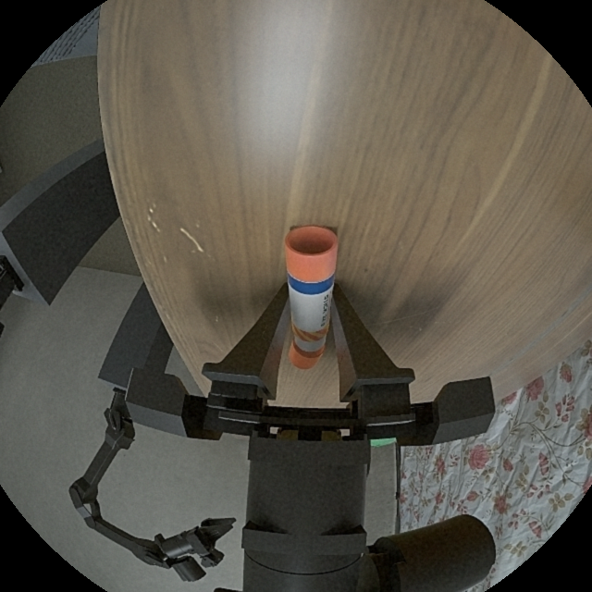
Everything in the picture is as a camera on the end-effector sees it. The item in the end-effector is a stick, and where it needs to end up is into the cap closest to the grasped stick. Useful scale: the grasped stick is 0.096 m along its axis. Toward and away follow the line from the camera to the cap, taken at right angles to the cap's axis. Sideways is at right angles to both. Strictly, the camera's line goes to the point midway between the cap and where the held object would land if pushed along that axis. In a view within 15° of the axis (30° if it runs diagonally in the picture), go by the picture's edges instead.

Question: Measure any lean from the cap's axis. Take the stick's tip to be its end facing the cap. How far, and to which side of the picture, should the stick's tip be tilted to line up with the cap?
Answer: 11° to the left

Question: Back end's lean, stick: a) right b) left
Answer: b

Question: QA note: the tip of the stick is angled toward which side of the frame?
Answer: Right

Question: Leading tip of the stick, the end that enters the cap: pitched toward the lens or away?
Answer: Away
